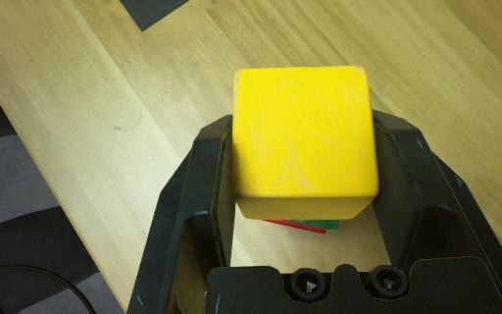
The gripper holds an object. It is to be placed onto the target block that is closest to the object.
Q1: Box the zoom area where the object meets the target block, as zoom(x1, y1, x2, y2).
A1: zoom(190, 100, 370, 280)
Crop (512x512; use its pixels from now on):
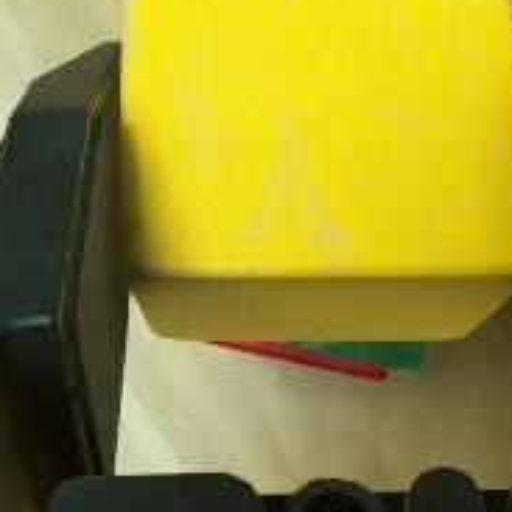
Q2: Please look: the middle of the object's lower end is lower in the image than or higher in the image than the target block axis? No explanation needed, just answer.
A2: higher
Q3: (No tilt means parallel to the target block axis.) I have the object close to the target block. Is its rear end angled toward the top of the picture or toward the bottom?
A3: Top
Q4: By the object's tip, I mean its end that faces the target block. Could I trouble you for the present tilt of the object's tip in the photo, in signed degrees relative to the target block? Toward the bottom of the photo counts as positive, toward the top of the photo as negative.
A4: +8.7°
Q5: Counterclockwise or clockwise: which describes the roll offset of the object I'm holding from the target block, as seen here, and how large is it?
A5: Counterclockwise, 13.3°.
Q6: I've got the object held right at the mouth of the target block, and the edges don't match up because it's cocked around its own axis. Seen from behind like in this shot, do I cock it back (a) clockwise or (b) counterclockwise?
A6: a
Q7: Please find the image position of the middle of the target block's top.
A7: (325, 228)
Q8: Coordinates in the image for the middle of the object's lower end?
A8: (301, 193)
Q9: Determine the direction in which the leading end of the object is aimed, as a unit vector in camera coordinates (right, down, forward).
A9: [0.07, 0.32, 0.95]
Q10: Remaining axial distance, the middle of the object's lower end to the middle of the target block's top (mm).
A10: Hard to tell when looking along the axis: roughly 31 to 50 mm. A side view would help.
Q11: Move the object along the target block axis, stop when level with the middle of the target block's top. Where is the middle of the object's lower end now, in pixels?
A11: (295, 222)
